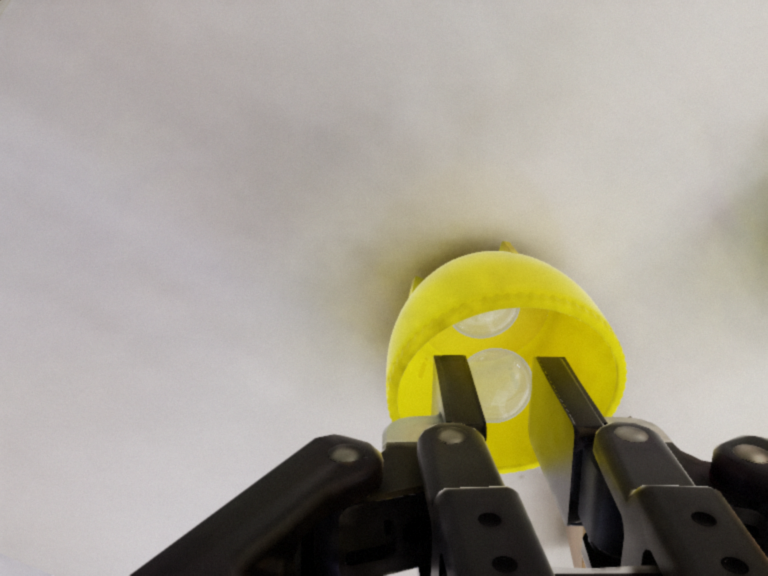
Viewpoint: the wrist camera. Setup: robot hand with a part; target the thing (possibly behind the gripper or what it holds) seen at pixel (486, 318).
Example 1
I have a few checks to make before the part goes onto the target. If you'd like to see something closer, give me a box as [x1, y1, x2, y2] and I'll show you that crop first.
[410, 260, 570, 420]
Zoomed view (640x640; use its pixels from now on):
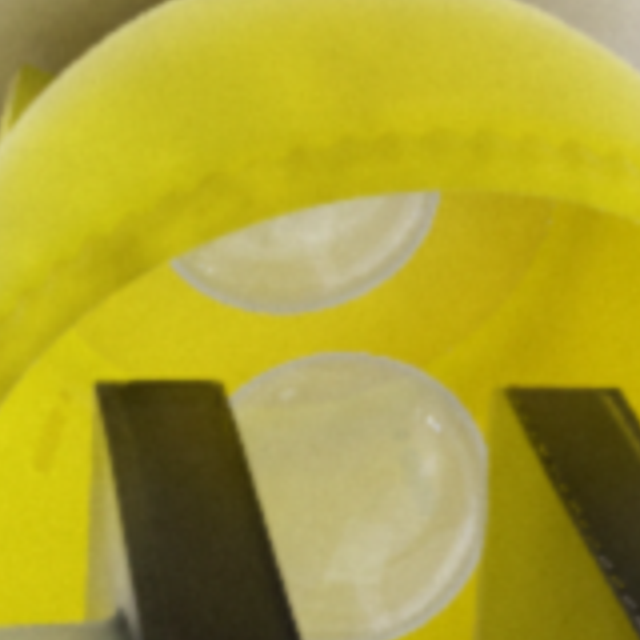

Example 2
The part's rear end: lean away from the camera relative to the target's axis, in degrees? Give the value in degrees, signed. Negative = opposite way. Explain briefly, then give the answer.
If it were straight, the part would be seen about 44° from end-on
It's seen about 35° from end-on
Its rear end leans 44 - 35 = 9° towards the camera, so its leading end points away from the camera
Answer: -9

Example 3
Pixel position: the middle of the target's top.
[307, 235]

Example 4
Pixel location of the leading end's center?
[327, 480]

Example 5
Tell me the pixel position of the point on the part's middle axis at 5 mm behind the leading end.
[340, 528]

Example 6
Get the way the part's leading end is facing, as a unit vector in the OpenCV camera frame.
[-0.02, -0.45, 0.89]

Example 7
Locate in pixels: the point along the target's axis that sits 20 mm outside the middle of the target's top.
[364, 438]

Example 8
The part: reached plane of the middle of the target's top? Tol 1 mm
No

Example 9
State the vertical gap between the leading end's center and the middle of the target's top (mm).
22.6

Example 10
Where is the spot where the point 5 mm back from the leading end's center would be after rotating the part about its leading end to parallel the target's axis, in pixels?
[342, 538]

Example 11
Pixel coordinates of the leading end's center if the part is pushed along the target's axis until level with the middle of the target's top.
[266, 248]

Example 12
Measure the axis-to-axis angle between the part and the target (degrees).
9
